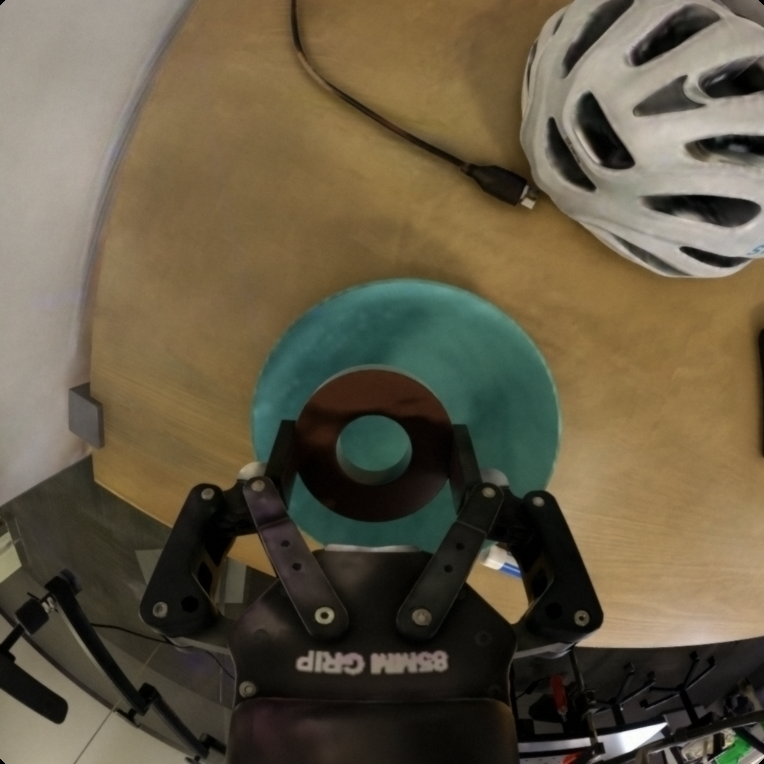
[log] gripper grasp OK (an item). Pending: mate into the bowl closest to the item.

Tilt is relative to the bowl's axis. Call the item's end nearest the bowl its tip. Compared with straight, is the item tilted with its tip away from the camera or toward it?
It's tilted with its tip away from the camera.
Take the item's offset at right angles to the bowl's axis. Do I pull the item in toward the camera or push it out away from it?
Push it out away from the camera, 4.1 mm.
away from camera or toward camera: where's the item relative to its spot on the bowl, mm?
toward camera, 4.1 mm
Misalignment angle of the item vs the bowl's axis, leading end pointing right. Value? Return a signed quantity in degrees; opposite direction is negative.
-6
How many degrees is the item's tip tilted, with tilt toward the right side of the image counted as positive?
-6°
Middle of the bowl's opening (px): [401, 447]
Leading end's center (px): [374, 438]
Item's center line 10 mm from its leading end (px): [374, 445]
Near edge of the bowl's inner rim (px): [445, 287]
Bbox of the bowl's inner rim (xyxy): [254, 283, 557, 567]
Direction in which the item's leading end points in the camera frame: [-0.01, -0.18, 0.98]
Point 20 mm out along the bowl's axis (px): [398, 464]
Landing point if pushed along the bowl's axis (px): [376, 432]
